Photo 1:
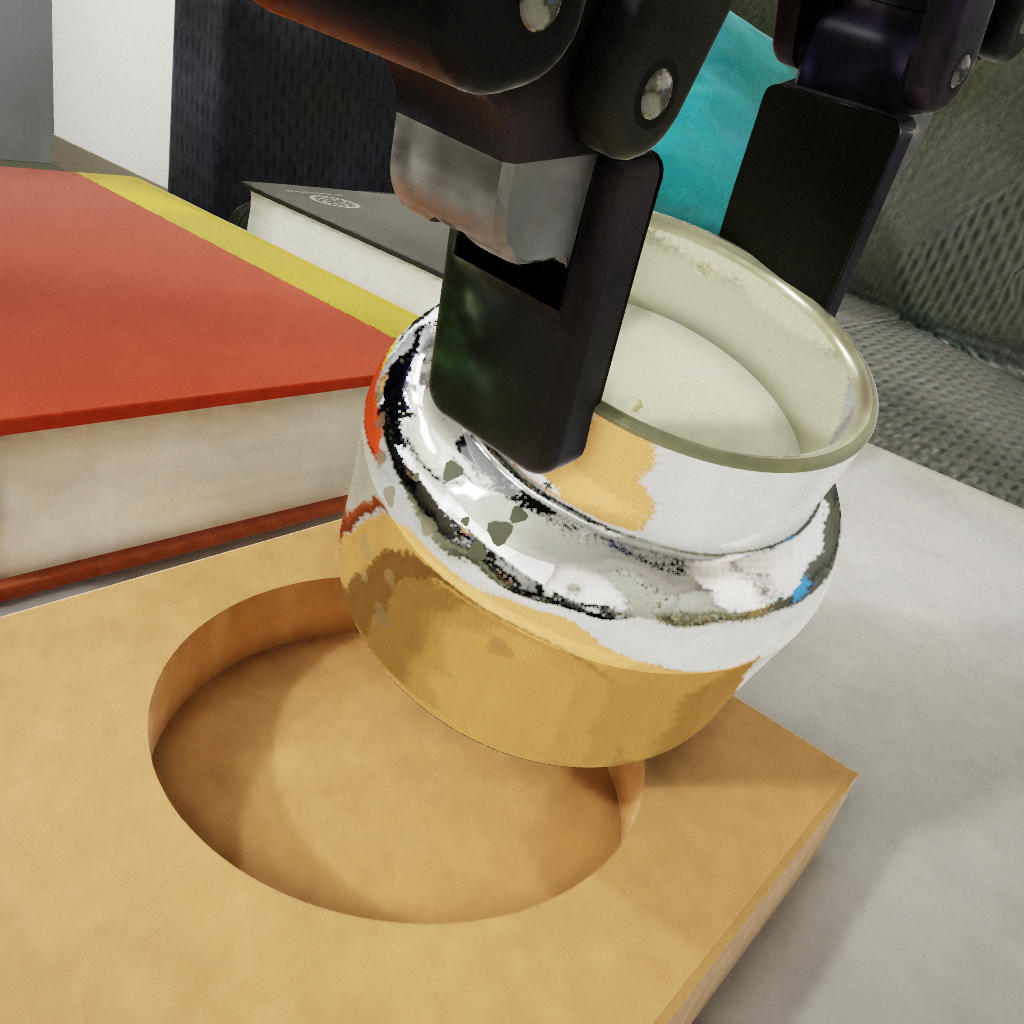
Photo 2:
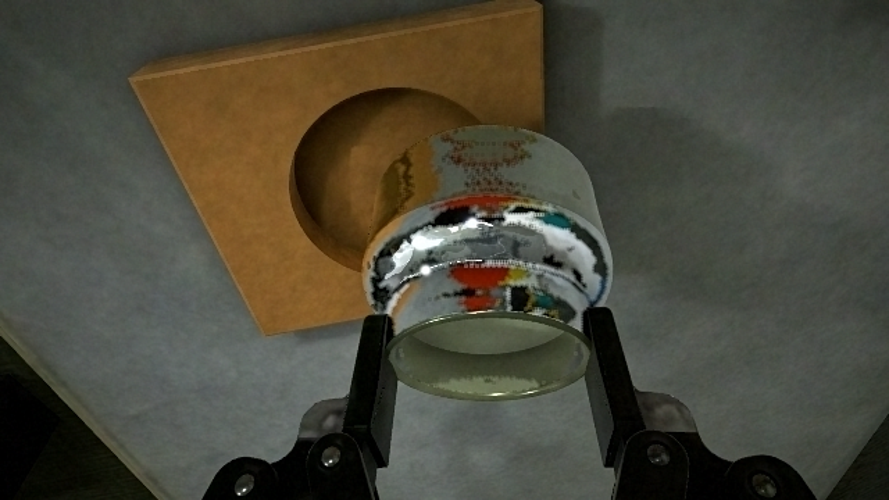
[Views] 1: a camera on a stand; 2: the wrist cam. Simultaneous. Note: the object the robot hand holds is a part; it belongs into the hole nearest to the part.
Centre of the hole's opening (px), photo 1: (409, 709)
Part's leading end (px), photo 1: (541, 583)
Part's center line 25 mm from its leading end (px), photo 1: (588, 494)
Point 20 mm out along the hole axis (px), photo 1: (429, 614)
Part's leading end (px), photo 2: (482, 205)
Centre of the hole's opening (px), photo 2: (399, 194)
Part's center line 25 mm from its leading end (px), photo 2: (484, 260)
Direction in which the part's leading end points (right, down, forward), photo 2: [0.02, -0.80, 0.60]
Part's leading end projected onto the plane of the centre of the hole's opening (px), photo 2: (474, 184)
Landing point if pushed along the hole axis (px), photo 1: (522, 654)
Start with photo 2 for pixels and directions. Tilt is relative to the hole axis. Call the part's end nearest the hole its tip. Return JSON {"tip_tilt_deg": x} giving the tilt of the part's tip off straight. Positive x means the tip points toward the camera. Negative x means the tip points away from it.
{"tip_tilt_deg": 16}
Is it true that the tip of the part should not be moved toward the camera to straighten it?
Yes
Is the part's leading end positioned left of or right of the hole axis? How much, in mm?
Right, 29.8 mm
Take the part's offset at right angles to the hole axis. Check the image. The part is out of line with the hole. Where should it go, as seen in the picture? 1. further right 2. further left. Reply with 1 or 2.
2
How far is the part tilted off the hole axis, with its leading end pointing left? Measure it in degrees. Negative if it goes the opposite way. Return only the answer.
-11
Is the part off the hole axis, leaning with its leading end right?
Yes
